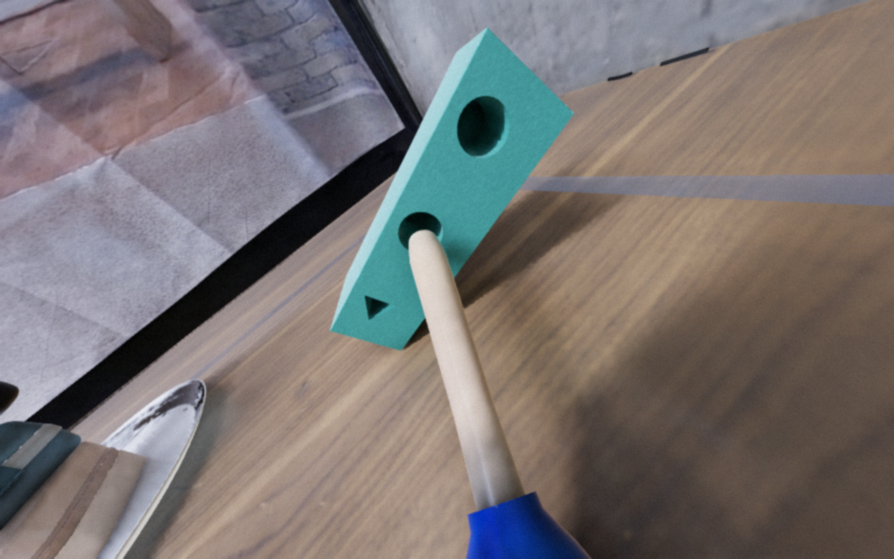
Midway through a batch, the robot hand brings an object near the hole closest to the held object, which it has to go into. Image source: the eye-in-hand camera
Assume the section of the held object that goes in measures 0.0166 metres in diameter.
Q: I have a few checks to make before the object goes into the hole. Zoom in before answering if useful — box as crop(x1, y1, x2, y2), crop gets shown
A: crop(310, 190, 490, 370)
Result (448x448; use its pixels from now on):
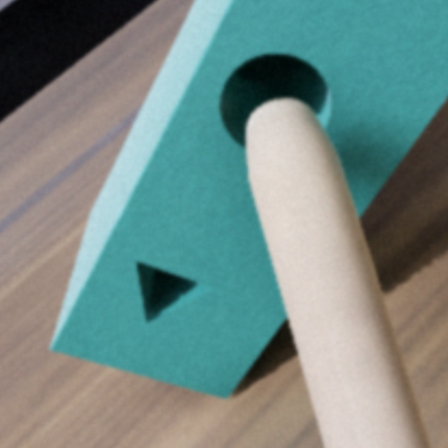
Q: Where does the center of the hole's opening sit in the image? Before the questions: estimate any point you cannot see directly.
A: [276, 107]
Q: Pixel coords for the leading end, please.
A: [279, 120]
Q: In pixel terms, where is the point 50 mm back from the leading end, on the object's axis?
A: [344, 334]
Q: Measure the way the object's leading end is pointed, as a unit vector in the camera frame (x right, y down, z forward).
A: [-0.25, -0.72, 0.64]
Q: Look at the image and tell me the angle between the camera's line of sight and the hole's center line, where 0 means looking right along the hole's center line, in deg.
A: 25°
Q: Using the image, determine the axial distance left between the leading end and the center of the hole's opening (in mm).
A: 6.0 mm
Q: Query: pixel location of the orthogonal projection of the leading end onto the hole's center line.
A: [278, 120]
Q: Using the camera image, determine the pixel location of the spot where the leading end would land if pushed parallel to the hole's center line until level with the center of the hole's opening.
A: [277, 107]
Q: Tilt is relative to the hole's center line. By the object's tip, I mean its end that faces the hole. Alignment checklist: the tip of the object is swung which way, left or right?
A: left
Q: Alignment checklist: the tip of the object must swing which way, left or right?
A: right
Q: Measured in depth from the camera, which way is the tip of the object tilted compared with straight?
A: Toward the camera
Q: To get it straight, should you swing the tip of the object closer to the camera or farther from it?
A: farther
